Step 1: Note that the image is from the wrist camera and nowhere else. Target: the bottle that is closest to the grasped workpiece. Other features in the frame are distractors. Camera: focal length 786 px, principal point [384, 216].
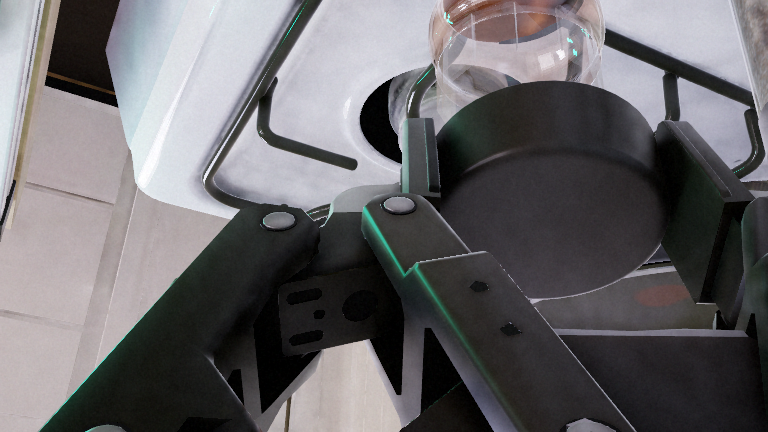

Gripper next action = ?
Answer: Swing the grasped workpiece's back end 11° to the far side, pivoting on its leading end. Shift the grasped workpiece 3.6 mm left and 20.3 mm to the far side. Then push it straight on.
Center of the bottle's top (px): [519, 103]
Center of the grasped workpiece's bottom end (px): [539, 167]
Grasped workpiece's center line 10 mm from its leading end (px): [543, 201]
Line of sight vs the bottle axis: 53°
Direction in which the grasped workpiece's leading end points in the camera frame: [0.05, -0.75, 0.66]
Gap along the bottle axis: 33.8 mm
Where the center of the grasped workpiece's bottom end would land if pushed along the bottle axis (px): [529, 50]
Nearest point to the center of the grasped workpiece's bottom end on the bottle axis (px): [527, 214]
